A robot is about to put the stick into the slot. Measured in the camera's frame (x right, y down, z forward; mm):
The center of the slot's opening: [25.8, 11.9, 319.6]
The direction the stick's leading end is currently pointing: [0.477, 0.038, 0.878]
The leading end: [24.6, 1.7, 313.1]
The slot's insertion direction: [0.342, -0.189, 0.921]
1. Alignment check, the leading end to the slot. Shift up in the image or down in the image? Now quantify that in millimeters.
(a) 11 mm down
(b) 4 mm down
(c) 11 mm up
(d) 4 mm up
a
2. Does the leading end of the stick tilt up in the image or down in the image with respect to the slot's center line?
down
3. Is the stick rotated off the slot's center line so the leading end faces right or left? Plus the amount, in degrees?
9° right
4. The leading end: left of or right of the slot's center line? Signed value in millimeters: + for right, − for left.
0
